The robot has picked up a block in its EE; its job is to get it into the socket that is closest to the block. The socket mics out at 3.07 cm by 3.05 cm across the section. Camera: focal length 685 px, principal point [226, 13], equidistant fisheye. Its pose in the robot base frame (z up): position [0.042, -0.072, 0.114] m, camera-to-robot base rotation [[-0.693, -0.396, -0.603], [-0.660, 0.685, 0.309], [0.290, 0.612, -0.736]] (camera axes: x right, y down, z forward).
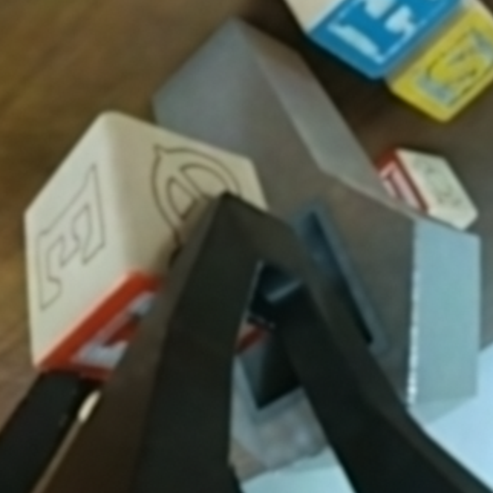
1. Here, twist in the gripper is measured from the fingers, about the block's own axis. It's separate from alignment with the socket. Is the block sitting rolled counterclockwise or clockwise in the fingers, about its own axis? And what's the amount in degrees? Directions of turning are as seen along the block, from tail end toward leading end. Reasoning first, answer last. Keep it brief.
Across its leading end, its midline runs from [206, 209] to [243, 352]
Square in the fingers, that would run from [206, 209] to [242, 353]
So it's rolled about 1° counterclockwise
Answer: counterclockwise, 1°
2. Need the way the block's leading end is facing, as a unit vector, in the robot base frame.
[-0.99, -0.10, 0.09]
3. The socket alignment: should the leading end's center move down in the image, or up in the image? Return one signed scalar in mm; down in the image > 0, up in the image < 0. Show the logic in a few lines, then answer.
Leading end at [223, 276], socket at [286, 312]
Gap along the axis ≈ 24.2 mm
Pushed straight in, it lands at [310, 292]
Its miss has a component of 23.4 px up in the image
Scale that way ≈ 4.96 px/mm
Offset = 23.4 / 4.96 = 4.7 mm
Answer: +4.7
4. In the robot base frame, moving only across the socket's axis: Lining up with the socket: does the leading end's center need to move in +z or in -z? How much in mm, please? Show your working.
Move down in the image ≈ 4.7 mm, along [0.00, 0.62, 0.79]
Move away from the camera ≈ 5.1 mm, along [0.00, 0.79, -0.62]
z: 4.7 × 0.79 + 5.1 × -0.62 = 0.6 mm
Answer: +z, 0.6 mm
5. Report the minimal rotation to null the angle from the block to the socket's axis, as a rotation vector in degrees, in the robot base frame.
[0, -5, -6]
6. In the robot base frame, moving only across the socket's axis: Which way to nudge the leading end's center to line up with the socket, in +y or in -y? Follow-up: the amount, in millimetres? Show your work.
Move down in the image ≈ 4.7 mm, along [0.00, 0.62, 0.79]
Move away from the camera ≈ 5.1 mm, along [0.00, 0.79, -0.62]
y: 4.7 × 0.62 + 5.1 × 0.79 = 6.9 mm
Answer: +y, 6.9 mm
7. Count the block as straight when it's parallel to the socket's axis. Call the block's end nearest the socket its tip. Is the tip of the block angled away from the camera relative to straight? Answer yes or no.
no
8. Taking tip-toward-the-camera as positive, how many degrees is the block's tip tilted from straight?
8 degrees
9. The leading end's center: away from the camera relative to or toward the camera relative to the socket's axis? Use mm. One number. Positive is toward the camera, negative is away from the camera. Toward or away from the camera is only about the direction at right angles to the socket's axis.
+5.1
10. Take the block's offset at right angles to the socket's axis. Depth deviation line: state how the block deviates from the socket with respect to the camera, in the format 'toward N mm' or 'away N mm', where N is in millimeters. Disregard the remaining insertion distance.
toward 5.1 mm
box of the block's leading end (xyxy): [162, 160, 304, 390]
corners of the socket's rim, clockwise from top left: [214, 286], [314, 210], [374, 341], [257, 411]
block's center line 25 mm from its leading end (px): [94, 246]
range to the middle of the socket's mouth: 14.1 cm
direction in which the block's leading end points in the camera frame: [0.78, 0.38, 0.50]
